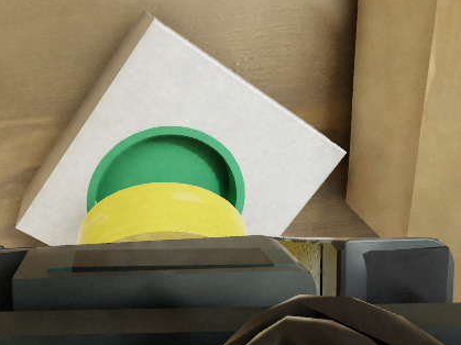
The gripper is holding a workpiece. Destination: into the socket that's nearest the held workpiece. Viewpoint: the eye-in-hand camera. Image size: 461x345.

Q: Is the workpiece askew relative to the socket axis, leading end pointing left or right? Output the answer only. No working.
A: Right
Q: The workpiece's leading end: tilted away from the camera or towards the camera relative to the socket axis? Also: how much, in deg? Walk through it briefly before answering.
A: Leading end at [162, 241]
10 mm back along its center line: [163, 266]
If it were straight, that would be at [167, 258]
The difference has a component of 8.5 px away from the camera
At about 2.76 px/mm, that's 8.5 / 2.76 = 3.1 mm
Its back end leans asin(3.1 / 10) = 18° that way, so its leading end points towards the camera
Final answer: Towards, 18 degrees
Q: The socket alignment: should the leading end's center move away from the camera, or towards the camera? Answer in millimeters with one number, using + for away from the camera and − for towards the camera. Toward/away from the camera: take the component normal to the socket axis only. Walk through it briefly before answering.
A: Leading end at [162, 241], socket at [167, 201]
Gap along the axis ≈ 34.5 mm
Pushed straight in, it lands at [150, 196]
Its miss has a component of 9.5 px towards the camera
Scale that way ≈ 2.3 px/mm
Offset = 9.5 / 2.3 = 4.1 mm
Final answer: 4.1
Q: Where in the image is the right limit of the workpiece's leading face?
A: [246, 228]
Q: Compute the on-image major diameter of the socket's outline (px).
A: 142 px
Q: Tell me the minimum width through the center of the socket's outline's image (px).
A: 126 px
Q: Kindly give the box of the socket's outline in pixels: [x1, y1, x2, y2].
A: [95, 134, 236, 262]
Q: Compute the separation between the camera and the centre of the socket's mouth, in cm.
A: 20.7 cm
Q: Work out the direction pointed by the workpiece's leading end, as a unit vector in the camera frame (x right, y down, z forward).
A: [-0.02, -0.63, 0.77]
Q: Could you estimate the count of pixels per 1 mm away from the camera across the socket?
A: 2.3
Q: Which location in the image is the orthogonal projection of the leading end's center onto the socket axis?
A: [182, 246]
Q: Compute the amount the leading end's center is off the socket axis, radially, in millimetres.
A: 7.1 mm
